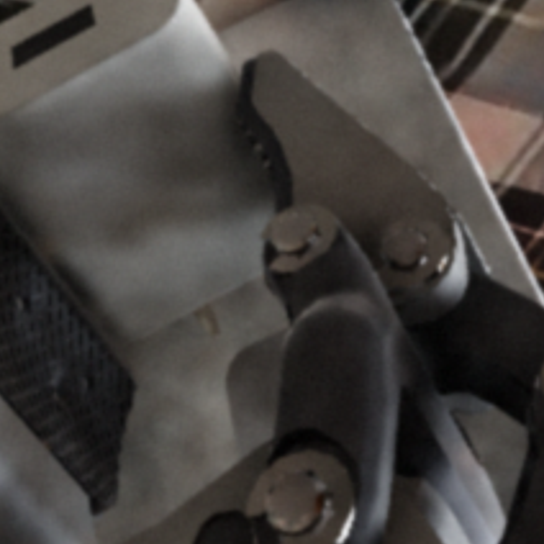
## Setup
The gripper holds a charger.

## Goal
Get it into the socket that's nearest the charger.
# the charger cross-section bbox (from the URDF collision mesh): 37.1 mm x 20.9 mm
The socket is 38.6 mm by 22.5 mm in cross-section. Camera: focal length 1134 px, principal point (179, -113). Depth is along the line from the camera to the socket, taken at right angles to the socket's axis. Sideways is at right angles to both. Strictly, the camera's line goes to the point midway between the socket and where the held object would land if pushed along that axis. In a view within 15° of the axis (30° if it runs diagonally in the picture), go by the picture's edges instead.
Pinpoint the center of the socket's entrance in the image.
(344, 369)
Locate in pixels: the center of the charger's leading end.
(248, 307)
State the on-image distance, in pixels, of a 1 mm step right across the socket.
6.7
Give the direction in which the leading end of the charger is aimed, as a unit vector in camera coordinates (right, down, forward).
[0.45, 0.76, 0.47]
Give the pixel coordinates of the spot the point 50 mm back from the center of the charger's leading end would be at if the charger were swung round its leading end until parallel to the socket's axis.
(96, 107)
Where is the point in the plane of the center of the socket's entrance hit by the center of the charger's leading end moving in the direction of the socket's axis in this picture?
(256, 318)
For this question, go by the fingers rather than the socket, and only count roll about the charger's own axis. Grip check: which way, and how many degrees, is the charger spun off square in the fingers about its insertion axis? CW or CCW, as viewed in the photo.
CCW 7°
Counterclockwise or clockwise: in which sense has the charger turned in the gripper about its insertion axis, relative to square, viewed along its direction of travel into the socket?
Counterclockwise
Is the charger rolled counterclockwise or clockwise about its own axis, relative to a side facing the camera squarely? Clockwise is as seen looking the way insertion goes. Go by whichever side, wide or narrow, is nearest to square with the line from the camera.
clockwise
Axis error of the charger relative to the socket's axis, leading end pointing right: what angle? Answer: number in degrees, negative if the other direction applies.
-1
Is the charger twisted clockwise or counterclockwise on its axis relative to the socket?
counterclockwise
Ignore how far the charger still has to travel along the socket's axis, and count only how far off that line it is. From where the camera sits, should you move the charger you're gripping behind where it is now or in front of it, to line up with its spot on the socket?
In front
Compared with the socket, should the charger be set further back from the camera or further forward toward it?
Further forward
